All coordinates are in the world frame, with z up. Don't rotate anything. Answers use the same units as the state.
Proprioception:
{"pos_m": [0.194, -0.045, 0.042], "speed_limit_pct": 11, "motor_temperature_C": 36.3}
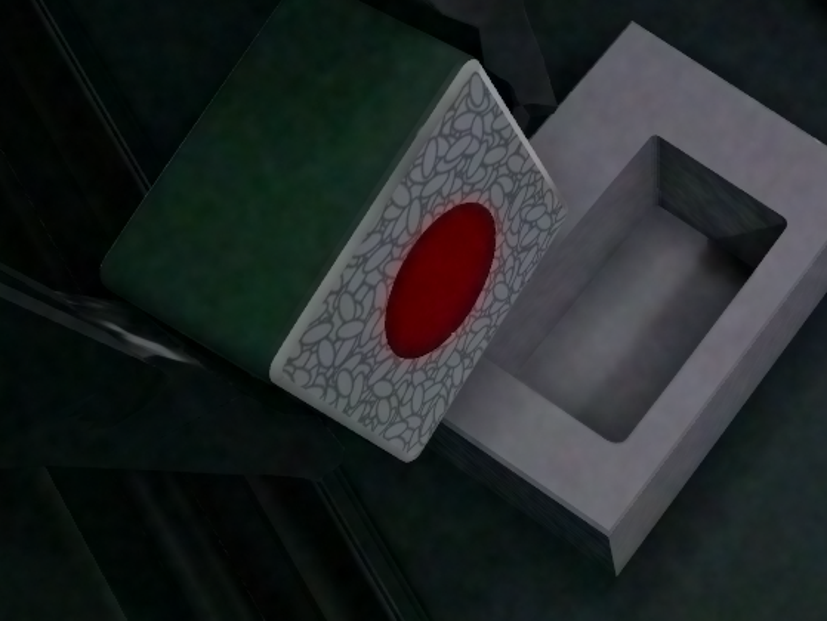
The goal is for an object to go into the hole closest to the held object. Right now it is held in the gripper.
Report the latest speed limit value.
11%
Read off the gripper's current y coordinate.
-0.045 m
